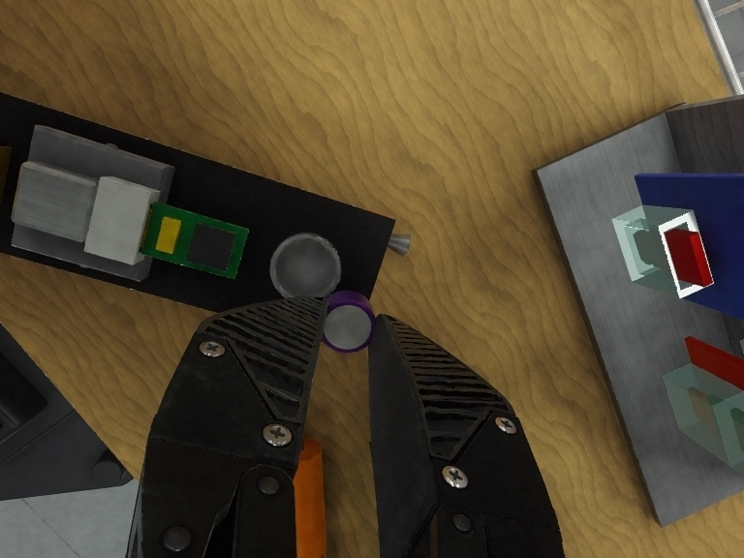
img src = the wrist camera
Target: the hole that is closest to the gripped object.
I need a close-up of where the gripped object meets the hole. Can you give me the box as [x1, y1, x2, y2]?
[220, 220, 430, 430]
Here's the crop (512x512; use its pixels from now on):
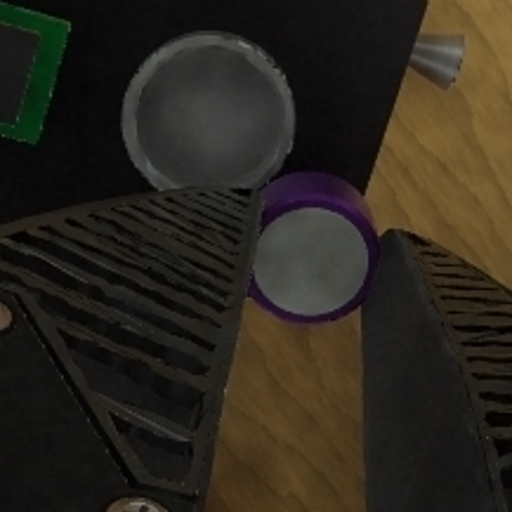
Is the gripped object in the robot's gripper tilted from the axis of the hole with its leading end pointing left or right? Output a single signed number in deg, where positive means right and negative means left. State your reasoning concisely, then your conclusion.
Leading end at [308, 233]
10 mm back along its center line: [310, 262]
If it were straight, that would be at [312, 255]
The difference has a component of 1.7 px left
At about 7.92 px/mm, that's 1.7 / 7.92 = 0.2 mm
Its rear end leans asin(0.2 / 10) = 1° that way, so its leading end points right
Final answer: 1
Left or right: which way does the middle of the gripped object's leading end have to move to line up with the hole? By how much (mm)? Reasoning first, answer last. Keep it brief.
Leading end at [308, 233], hole at [209, 122]
Gap along the axis ≈ 2.6 mm
Pushed straight in, it lands at [307, 228]
Its miss has a component of 96.5 px right
Scale that way ≈ 7.47 px/mm
Offset = 96.5 / 7.47 = 12.9 mm
Final answer: 12.9 mm left
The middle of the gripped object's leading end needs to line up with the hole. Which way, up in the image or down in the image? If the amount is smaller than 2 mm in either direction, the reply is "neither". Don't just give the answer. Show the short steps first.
Leading end at [308, 233], hole at [209, 122]
Gap along the axis ≈ 2.6 mm
Pushed straight in, it lands at [307, 228]
Its miss has a component of 108.6 px down in the image
Scale that way ≈ 7.24 px/mm
Offset = 108.6 / 7.24 = 15.0 mm
Final answer: up
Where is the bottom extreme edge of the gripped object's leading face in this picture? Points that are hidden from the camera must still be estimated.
[309, 295]
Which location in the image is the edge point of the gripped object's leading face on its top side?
[307, 170]
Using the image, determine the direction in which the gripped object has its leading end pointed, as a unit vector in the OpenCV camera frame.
[-0.08, -0.29, 0.95]
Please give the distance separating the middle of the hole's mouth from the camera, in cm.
16.4 cm
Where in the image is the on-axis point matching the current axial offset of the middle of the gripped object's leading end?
[208, 125]
